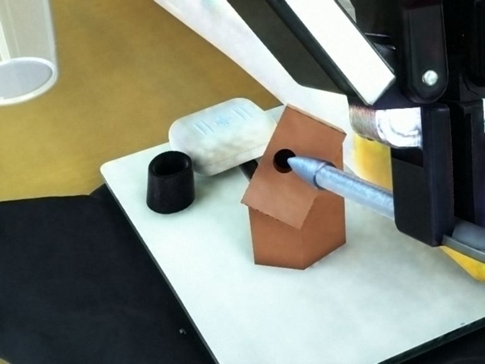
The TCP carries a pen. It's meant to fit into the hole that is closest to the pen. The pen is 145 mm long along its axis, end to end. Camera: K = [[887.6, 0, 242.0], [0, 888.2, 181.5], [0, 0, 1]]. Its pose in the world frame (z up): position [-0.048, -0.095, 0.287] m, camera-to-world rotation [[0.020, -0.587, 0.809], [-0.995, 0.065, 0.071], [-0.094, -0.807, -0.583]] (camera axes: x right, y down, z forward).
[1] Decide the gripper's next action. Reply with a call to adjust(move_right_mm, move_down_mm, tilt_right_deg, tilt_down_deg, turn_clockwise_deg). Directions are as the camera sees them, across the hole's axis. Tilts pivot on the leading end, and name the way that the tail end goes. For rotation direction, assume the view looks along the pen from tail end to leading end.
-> adjust(-1.8, 0.4, -25, -5, 0)
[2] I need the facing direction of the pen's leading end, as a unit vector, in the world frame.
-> [0.84, 0.42, -0.33]
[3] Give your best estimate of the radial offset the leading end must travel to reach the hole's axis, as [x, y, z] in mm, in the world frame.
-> [-0.2, 1.9, -0.3]
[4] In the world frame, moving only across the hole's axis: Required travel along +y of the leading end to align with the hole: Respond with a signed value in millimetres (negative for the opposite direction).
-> 1.9
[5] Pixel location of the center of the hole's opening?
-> [284, 161]
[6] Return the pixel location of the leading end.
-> [289, 160]
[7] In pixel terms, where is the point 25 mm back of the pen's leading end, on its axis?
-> [319, 173]
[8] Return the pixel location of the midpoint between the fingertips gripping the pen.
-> [441, 233]
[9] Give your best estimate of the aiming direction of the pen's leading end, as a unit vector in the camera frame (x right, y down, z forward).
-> [-0.37, -0.20, 0.91]
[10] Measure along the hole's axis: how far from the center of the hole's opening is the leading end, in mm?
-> Hard to tell from nearly end-on: about 0 to 13 mm. A look from the side would help.
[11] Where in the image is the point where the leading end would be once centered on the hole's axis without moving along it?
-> [284, 161]
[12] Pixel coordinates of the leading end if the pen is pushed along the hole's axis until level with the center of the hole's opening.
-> [289, 159]
